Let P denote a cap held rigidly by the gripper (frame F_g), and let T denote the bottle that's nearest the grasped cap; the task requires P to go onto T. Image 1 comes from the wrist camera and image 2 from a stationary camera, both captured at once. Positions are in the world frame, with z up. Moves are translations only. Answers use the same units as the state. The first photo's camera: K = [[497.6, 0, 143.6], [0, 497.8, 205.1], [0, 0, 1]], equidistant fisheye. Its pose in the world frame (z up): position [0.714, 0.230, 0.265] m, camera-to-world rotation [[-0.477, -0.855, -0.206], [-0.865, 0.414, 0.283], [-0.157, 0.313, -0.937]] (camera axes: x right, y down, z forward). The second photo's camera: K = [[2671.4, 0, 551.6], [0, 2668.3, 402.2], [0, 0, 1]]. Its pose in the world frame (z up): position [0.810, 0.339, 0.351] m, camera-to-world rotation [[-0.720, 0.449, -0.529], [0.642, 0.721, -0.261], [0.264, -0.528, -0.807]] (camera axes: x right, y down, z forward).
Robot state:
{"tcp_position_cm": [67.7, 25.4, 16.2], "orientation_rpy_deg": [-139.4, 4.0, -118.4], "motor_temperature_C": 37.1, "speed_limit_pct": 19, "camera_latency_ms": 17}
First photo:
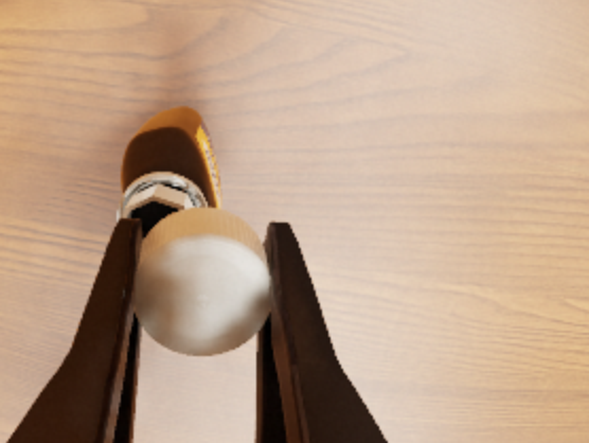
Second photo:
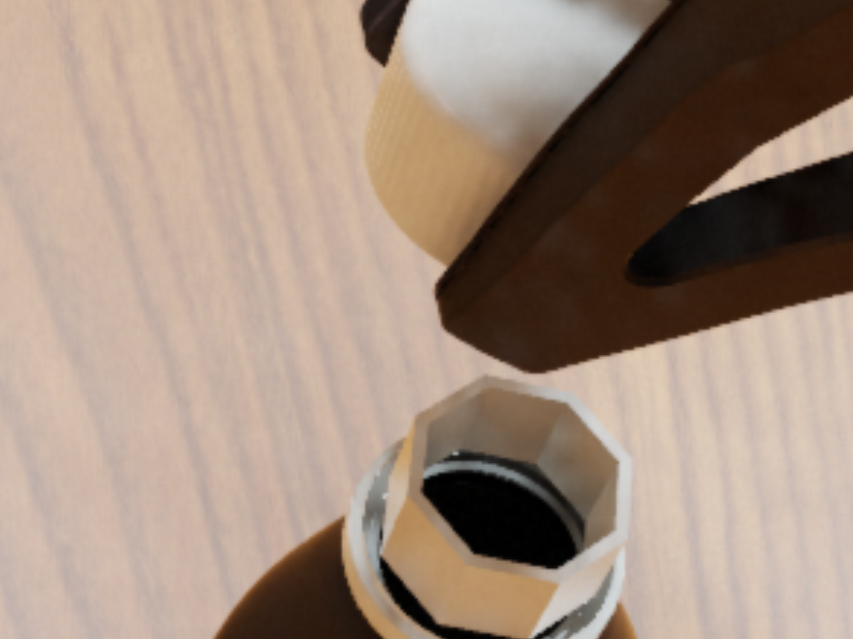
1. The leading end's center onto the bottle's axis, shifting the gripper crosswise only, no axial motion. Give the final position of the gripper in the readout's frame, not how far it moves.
[67.9, 26.9, 16.2]

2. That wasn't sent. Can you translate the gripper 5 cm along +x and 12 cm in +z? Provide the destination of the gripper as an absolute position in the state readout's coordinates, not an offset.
[72.7, 25.4, 28.2]

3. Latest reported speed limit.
19%
